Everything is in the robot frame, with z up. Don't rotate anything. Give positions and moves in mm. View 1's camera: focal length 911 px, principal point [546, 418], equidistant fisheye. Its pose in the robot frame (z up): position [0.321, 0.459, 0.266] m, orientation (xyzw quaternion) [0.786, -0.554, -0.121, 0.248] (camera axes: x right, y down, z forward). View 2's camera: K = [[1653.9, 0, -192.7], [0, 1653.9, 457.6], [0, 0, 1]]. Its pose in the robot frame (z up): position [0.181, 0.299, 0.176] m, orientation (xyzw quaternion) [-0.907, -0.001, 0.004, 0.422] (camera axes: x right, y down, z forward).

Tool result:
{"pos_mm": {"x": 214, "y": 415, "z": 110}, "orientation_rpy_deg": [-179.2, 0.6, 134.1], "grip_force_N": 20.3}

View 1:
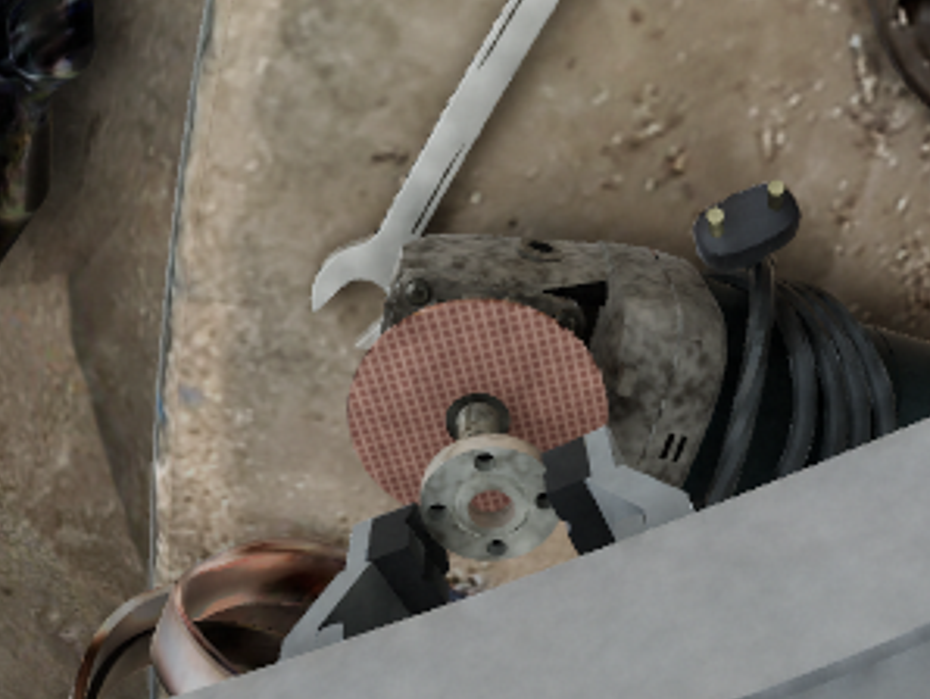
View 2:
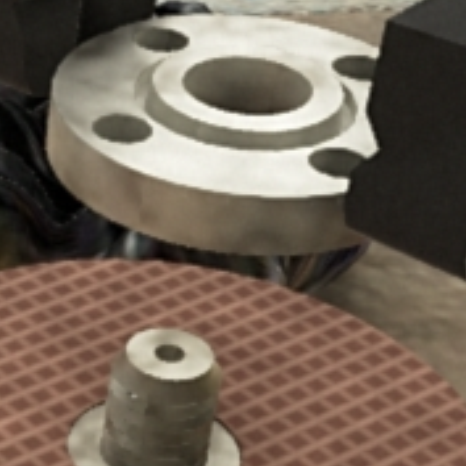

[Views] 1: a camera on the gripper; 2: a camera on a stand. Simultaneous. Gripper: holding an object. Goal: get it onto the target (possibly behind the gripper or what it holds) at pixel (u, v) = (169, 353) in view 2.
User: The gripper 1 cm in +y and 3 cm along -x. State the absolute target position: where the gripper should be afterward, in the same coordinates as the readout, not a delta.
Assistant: {"x": 184, "y": 425, "z": 110}
